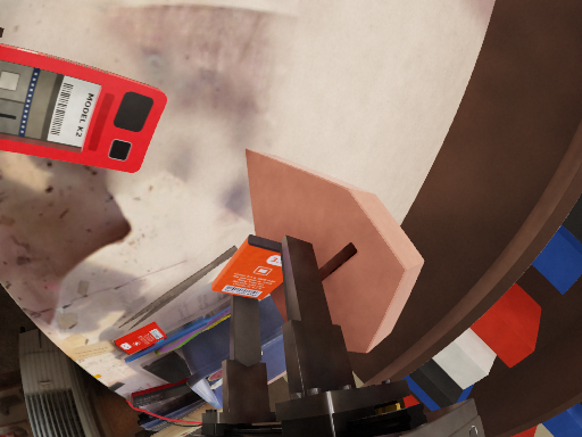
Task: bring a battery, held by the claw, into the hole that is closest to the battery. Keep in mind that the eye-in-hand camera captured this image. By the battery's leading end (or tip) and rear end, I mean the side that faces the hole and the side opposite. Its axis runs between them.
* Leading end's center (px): (283, 277)

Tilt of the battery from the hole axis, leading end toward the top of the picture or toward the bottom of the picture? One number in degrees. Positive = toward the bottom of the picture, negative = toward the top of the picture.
+20

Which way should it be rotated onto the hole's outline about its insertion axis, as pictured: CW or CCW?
CCW

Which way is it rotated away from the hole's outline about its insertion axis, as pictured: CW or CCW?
CW
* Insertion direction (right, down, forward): [0.67, 0.01, 0.74]
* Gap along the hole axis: 4.6 mm
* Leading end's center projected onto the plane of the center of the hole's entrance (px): (288, 276)

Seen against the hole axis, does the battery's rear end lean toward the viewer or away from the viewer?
Away
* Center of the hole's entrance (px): (319, 275)
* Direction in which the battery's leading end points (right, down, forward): [0.83, 0.28, 0.49]

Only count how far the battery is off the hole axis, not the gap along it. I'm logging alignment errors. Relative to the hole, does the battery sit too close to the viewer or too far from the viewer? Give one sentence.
It sits too far from the viewer.

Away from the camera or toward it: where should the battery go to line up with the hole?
Toward it
